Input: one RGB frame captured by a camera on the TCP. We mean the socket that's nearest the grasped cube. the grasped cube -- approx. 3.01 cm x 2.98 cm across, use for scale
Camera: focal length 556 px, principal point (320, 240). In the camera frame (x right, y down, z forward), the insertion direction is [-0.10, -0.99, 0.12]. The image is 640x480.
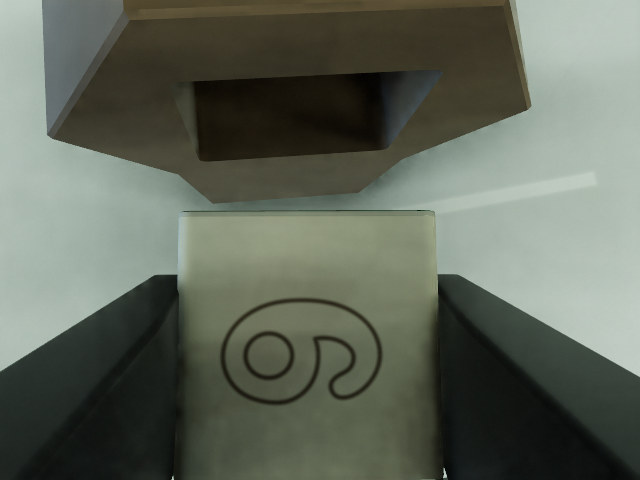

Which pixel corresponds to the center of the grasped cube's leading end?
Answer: (308, 228)
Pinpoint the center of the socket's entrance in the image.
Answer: (301, 123)
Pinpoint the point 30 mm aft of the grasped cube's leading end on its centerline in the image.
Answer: (309, 450)
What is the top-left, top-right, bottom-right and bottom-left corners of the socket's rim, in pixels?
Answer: (167, 82), (446, 68), (386, 149), (200, 162)
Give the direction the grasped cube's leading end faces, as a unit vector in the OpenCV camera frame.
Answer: [-0.01, -0.99, 0.12]
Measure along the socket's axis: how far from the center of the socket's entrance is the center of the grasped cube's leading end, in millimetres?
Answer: 15.3 mm
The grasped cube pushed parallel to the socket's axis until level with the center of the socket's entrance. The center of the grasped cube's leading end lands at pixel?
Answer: (298, 123)
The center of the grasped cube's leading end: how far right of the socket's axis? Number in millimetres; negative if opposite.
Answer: -0.4
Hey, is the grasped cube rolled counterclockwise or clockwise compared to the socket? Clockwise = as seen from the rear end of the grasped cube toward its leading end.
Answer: counterclockwise
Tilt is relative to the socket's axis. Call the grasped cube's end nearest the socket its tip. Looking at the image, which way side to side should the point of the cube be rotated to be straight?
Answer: Left
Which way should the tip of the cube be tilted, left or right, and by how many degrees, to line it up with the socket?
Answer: Left, 5.3 degrees
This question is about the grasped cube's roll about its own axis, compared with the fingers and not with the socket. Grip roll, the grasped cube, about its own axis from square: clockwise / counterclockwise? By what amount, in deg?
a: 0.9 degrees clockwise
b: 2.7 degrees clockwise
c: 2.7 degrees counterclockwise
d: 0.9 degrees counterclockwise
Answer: c
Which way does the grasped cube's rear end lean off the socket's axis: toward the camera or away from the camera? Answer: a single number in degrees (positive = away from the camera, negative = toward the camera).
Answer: 0.4
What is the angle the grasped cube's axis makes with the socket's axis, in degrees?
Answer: 5.3 degrees
